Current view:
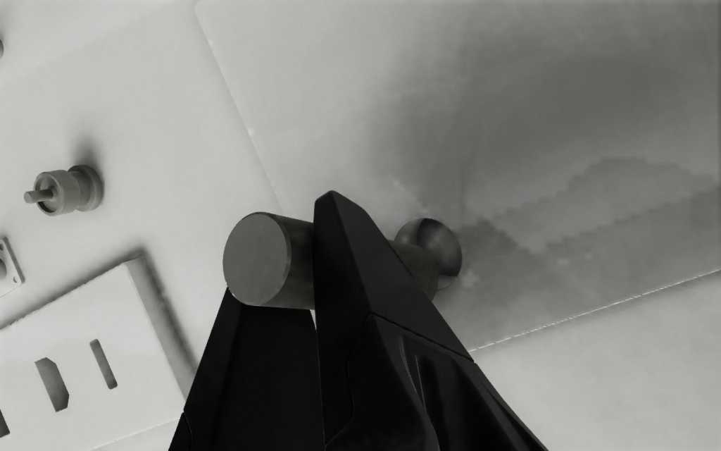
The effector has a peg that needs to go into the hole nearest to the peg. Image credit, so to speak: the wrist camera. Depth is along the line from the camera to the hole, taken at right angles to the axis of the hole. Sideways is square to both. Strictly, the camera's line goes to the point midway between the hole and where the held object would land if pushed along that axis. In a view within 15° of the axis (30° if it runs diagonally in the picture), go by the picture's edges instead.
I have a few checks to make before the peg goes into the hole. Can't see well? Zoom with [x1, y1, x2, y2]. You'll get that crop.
[190, 141, 500, 451]
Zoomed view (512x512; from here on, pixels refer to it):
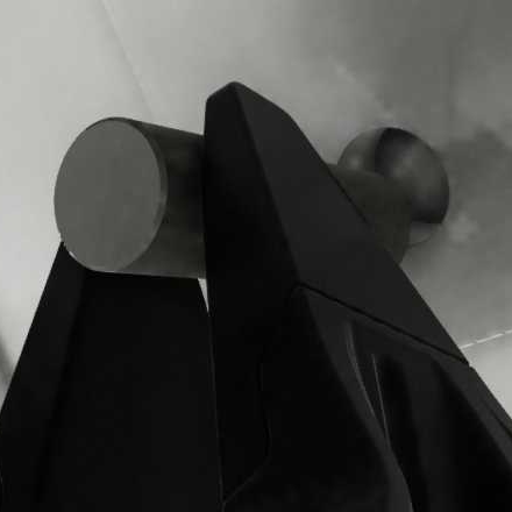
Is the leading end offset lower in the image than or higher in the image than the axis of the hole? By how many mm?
Lower, 3.0 mm
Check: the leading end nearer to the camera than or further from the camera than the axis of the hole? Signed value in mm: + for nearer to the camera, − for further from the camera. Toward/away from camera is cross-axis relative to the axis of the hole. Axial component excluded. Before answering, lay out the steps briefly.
Leading end at (360, 230), hole at (390, 188)
Gap along the axis ≈ 4.3 mm
Pushed straight in, it lands at (373, 222)
Its miss has a component of 32.5 px further from the camera
Scale that way ≈ 6.44 px/mm
Offset = 32.5 / 6.44 = 5.0 mm
Answer: -5.0
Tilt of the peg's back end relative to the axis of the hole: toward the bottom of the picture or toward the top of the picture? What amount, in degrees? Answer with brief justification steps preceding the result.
Leading end at (360, 230)
30 mm back along its center line: (223, 210)
If it were straight, that would be at (253, 294)
The difference has a component of 88.4 px toward the top of the picture
At about 8.67 px/mm, that's 88.4 / 8.67 = 10.2 mm
Its back end leans asin(10.2 / 30) = 20° that way, so its leading end points toward the bottom of the picture
Answer: Up, 20°
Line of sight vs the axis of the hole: 26°
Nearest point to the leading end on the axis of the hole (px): (378, 195)
